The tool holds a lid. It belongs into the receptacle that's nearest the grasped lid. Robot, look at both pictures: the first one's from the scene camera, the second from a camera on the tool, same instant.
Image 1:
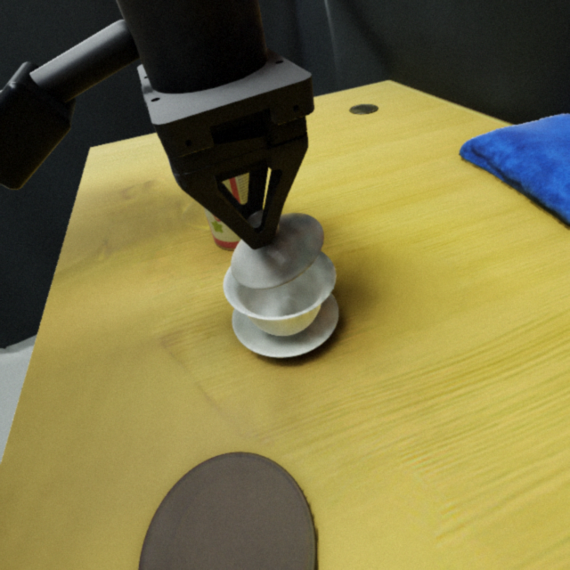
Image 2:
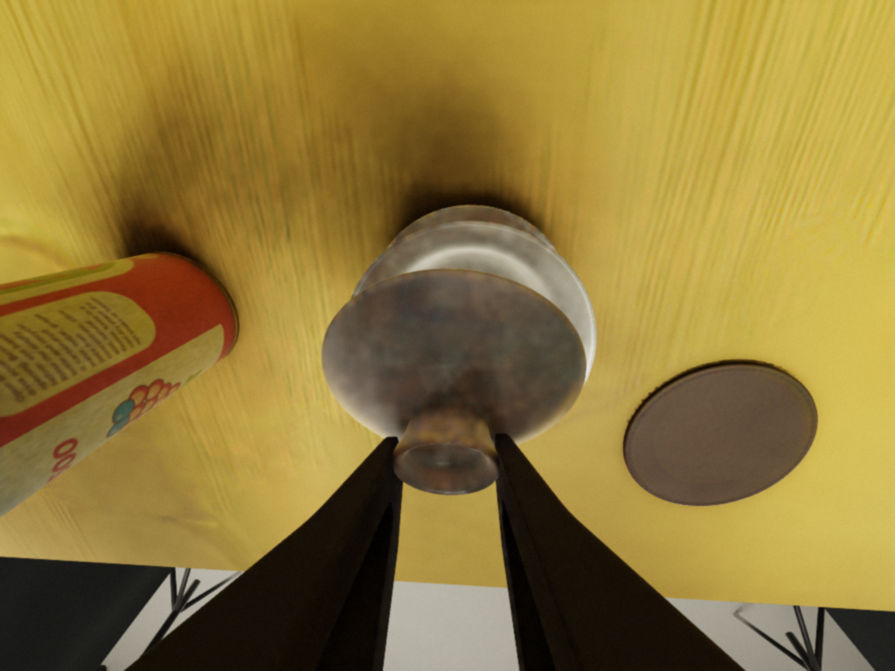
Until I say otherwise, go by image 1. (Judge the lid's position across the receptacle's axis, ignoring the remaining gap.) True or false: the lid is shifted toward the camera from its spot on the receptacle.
False
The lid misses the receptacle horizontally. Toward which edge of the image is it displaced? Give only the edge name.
right
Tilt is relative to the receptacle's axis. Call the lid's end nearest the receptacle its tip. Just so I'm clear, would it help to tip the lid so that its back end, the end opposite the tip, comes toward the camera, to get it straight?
No
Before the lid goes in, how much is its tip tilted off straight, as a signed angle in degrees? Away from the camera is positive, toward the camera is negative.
+4°
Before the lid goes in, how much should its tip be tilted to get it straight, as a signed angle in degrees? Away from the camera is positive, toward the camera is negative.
-4°
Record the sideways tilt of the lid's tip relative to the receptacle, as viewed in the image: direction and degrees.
Right, 17°
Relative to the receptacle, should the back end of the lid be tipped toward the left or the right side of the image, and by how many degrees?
Toward the right side, 17 degrees
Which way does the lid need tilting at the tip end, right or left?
Left
